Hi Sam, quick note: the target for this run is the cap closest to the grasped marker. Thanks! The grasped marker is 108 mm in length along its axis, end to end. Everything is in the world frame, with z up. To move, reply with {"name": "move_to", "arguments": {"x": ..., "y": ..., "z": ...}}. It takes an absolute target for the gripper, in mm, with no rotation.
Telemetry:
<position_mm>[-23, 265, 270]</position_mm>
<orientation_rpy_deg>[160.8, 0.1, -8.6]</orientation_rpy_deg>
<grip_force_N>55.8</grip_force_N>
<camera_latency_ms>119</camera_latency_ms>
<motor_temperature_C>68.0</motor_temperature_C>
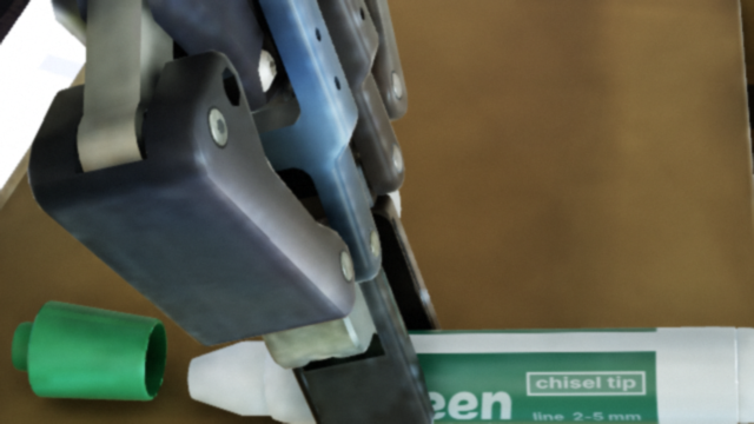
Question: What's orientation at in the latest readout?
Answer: [160.8, 0.1, -8.6]
